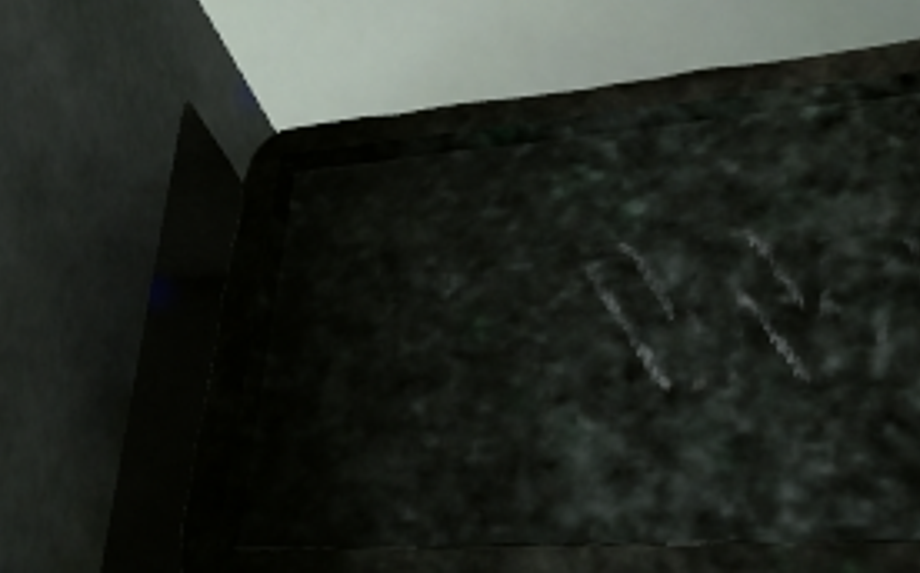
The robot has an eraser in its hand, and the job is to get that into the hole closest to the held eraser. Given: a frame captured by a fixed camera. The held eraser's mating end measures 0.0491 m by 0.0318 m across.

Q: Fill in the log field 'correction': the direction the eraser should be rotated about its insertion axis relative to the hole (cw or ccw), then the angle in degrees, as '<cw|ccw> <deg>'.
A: ccw 3
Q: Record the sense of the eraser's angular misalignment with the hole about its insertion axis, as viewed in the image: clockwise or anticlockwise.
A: clockwise
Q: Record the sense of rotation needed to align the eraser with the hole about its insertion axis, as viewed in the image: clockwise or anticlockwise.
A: anticlockwise
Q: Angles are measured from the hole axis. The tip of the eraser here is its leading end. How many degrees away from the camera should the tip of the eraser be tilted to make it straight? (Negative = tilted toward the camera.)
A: -2°
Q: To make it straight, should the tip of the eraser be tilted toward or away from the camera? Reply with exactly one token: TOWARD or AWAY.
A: TOWARD
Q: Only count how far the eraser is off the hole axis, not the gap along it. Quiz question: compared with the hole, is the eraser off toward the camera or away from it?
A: Away from it
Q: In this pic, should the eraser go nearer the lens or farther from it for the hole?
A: Nearer
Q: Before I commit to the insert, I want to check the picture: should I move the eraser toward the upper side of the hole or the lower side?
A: Move it toward the upper side in the picture.
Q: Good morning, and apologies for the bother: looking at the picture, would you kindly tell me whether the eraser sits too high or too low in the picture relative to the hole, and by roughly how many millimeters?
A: Too low, by 2.0 mm
